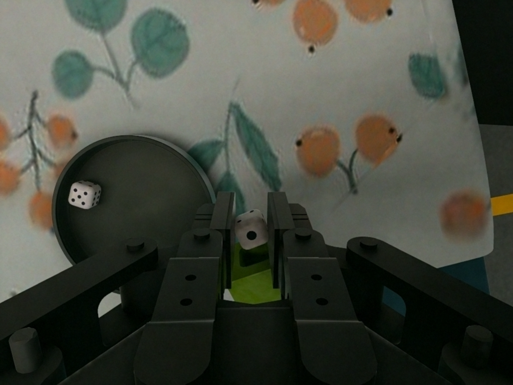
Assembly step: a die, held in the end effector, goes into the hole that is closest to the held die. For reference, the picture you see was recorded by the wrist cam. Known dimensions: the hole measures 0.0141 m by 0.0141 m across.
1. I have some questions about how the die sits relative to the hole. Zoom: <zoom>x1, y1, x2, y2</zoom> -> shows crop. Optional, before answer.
<zoom>210, 190, 310, 290</zoom>
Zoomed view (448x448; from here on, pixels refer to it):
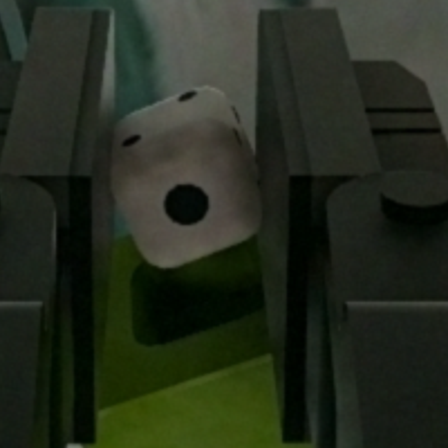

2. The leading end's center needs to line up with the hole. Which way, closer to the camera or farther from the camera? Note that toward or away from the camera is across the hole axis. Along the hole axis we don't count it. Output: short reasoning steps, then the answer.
Leading end at (212, 232), hole at (200, 283)
Gap along the axis ≈ 6.4 mm
Pushed straight in, it lands at (236, 285)
Its miss has a component of 17.8 px closer to the camera
Scale that way ≈ 6.27 px/mm
Offset = 17.8 / 6.27 = 2.8 mm
Answer: Farther

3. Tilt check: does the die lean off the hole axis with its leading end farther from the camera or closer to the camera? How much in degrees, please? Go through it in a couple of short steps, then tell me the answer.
If it were straight, the die would be seen about 56° from end-on
It's seen about 66° from end-on
Its rear end leans 66 - 56 = 10° farther from the camera, so its leading end points closer to the camera
Answer: Closer, 10°

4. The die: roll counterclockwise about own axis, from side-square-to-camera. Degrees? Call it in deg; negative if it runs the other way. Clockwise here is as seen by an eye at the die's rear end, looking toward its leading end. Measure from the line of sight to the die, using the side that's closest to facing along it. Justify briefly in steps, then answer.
Across its leading end, its midline runs from (154, 255) to (270, 210)
Square to the camera, that would run from (154, 259) to (269, 206)
So it's rolled about 9° clockwise
Answer: -9

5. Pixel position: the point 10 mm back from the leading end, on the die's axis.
(169, 139)

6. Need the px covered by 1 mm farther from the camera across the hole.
6.2
